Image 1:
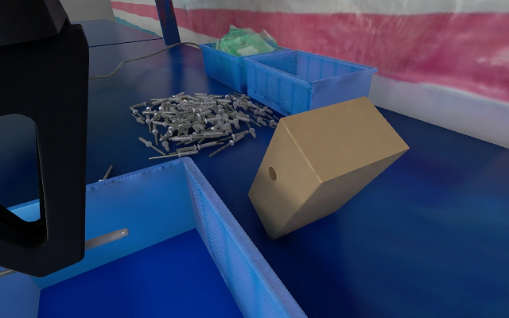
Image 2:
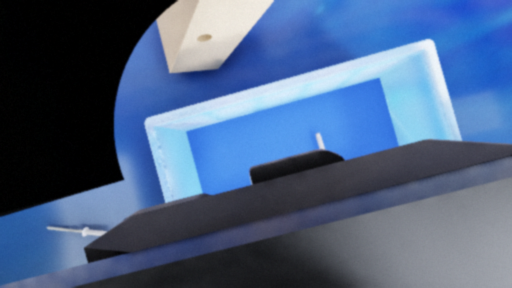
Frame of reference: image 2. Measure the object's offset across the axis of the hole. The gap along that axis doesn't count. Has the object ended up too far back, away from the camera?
No
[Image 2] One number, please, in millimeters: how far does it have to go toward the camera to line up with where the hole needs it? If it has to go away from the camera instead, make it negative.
-2.6 mm
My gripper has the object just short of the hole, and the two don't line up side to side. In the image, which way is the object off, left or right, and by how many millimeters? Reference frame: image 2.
Right, 6.4 mm
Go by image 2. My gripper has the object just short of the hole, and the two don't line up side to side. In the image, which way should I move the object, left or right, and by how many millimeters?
Left, 6.4 mm
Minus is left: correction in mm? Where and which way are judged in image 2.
-6.4 mm
